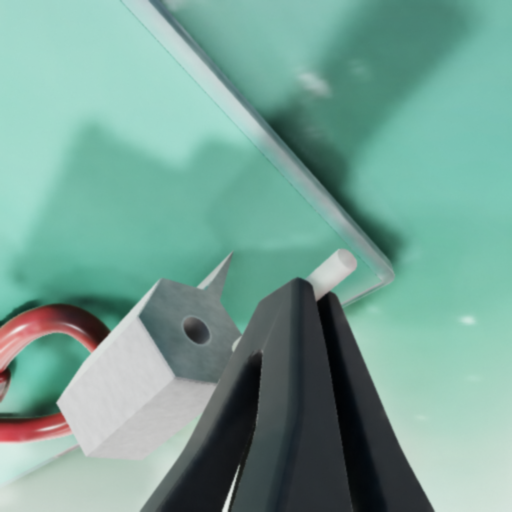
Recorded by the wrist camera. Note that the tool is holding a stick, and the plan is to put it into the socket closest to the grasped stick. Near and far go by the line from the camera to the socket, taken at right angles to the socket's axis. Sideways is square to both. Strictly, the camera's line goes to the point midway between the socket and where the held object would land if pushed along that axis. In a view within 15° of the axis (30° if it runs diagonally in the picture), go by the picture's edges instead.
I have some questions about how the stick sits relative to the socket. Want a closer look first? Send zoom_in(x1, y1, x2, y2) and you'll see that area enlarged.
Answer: zoom_in(140, 270, 360, 490)
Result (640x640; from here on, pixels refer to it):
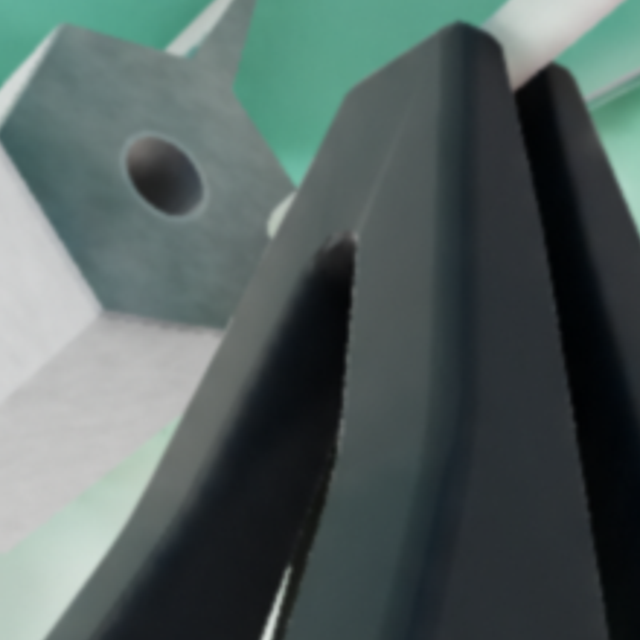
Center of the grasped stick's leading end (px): (292, 235)
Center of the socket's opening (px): (165, 176)
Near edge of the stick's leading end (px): (275, 252)
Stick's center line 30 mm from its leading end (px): (530, 30)
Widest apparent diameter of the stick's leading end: 62 px
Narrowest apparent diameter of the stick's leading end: 45 px
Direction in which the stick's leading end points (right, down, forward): [-0.53, 0.55, 0.64]
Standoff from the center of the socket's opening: 10.0 mm
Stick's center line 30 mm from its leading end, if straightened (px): (560, 10)
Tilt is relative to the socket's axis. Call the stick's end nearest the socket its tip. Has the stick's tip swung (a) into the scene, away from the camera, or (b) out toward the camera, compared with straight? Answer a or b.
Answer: a
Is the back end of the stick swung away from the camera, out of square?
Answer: No
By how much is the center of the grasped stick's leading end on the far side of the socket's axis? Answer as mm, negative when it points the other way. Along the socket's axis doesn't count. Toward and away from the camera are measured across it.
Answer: -4.9
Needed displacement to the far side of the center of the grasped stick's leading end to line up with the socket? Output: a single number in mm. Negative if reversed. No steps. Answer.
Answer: 4.9
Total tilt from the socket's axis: 9 degrees
